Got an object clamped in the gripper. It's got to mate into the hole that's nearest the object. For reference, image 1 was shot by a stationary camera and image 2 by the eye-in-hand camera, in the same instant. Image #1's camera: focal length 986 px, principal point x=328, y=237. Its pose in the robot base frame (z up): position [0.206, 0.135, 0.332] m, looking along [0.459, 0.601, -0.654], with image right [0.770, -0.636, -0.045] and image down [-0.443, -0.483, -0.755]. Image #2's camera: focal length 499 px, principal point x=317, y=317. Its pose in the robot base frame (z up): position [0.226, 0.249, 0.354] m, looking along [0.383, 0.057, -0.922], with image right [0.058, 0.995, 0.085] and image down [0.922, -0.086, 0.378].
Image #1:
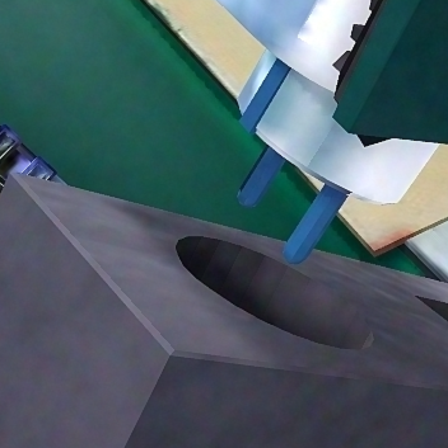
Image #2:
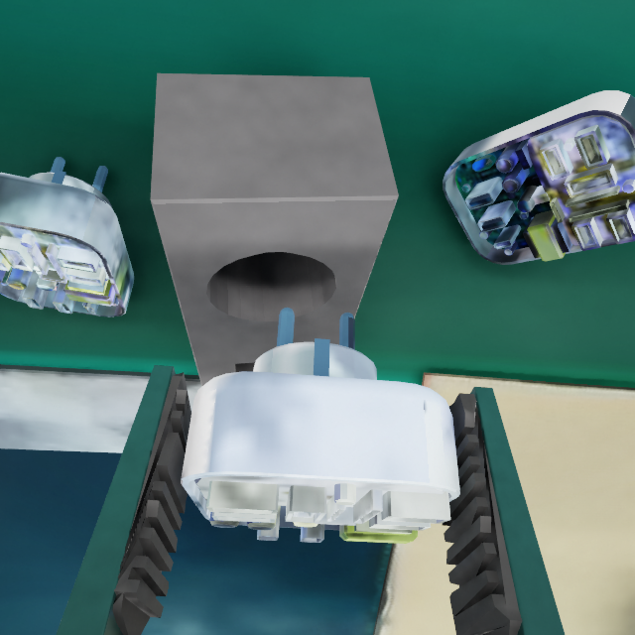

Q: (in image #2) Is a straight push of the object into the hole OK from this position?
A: No. Swing the object's rear end 8° right, pivoting on its leading end. Shift the object 0.0132 m left and 0.0056 m toward the camera. Then slide it straight in.
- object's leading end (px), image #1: x=265, y=232
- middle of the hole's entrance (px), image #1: x=276, y=290
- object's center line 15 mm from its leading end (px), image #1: x=306, y=169
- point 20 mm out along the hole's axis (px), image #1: x=325, y=193
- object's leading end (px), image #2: x=317, y=311
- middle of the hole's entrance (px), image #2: x=272, y=290
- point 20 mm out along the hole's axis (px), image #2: x=277, y=349
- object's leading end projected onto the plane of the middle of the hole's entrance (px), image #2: x=315, y=295
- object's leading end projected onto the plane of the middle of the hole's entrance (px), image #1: x=252, y=258
